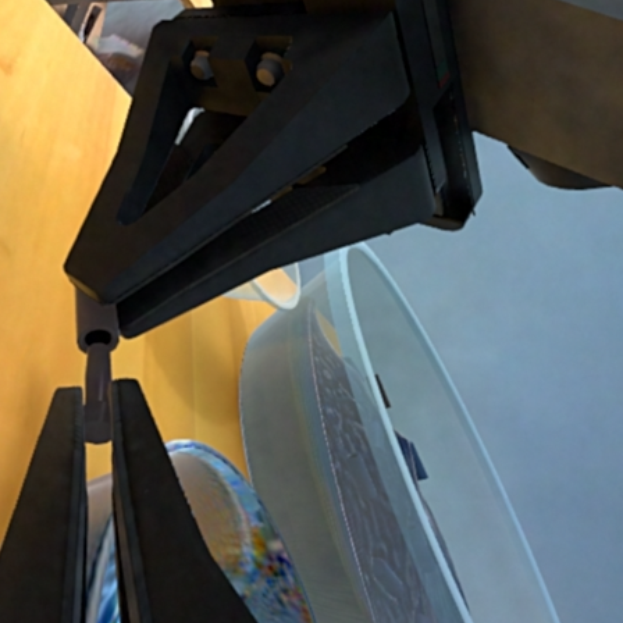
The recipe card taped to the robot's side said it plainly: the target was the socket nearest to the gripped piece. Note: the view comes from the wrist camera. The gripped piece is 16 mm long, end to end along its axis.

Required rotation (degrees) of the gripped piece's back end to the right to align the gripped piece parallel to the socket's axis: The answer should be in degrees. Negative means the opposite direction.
3.9
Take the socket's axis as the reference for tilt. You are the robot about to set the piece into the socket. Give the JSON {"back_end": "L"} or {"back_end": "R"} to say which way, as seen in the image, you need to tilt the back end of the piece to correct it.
{"back_end": "R"}
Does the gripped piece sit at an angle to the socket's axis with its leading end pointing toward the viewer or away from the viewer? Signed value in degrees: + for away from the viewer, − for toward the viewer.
-1.6
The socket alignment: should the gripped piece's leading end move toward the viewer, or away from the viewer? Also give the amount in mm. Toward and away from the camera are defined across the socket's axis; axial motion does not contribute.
2 mm toward
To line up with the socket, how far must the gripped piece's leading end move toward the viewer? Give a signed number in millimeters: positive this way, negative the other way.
2
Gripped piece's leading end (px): (98, 351)
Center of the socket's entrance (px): (98, 341)
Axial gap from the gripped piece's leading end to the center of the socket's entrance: 1 mm
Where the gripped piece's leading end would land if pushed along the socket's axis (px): (98, 346)
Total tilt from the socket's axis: 4.2°
